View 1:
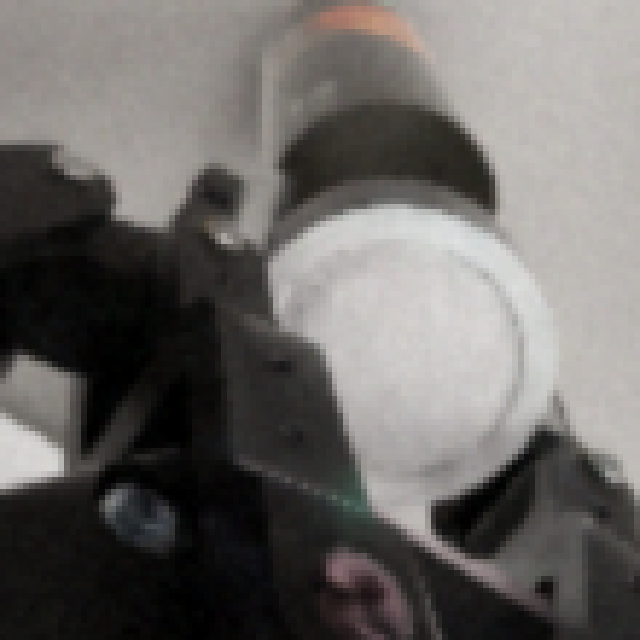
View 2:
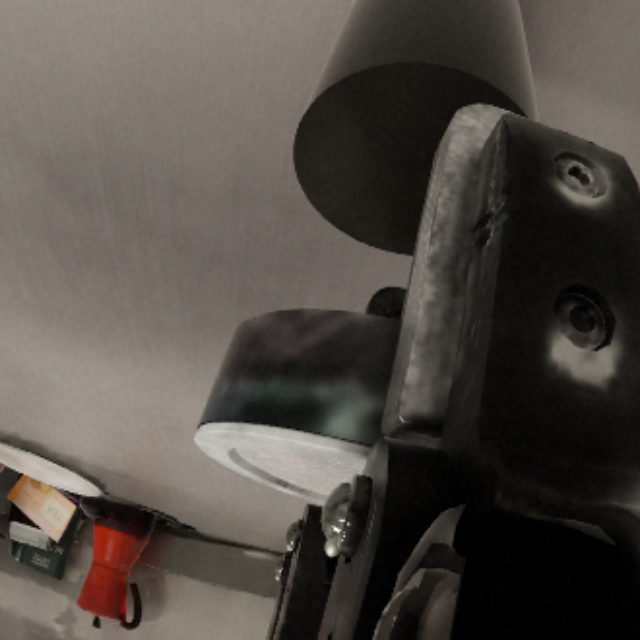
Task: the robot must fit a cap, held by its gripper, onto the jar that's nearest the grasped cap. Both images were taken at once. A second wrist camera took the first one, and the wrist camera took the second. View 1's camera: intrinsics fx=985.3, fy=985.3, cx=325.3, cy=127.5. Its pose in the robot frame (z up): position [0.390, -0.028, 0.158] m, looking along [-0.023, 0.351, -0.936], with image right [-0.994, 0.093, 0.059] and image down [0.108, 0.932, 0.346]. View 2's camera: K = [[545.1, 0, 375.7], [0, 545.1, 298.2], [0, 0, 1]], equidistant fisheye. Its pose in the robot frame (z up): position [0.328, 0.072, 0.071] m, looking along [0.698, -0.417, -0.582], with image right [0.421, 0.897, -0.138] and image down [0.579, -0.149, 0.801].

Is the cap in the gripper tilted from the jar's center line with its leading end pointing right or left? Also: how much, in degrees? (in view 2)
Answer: Right, 5°
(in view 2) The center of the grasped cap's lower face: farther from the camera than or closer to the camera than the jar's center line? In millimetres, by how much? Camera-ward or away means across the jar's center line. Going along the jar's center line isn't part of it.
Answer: Farther, 3.5 mm
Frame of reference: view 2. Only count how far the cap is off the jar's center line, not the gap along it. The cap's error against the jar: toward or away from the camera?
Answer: Away
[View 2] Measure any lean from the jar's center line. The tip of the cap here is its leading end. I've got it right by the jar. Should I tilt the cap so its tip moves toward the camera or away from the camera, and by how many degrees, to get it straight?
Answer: Tip away from the camera, 6°
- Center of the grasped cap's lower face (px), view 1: (387, 321)
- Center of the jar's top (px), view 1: (381, 212)
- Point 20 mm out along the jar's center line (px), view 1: (396, 268)
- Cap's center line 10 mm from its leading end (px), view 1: (392, 354)
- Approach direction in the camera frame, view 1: [-0.06, -0.35, 0.94]
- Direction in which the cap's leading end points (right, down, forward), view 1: [0.01, -0.22, 0.97]
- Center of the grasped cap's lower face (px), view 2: (388, 395)
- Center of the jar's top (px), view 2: (417, 173)
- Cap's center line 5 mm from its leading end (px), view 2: (378, 433)
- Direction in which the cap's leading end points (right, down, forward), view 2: [0.23, -0.84, 0.48]
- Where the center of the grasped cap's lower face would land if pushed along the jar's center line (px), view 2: (416, 190)
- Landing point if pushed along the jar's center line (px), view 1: (362, 207)
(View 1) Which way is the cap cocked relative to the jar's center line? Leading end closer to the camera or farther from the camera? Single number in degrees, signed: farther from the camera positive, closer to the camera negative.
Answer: 8
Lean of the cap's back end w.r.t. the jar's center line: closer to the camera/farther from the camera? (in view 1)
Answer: Closer
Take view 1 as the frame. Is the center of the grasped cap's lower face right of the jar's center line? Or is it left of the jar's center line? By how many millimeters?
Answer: Left, 3.0 mm
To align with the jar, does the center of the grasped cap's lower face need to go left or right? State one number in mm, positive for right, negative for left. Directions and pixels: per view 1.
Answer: 3.0
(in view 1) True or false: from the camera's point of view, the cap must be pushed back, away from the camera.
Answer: True
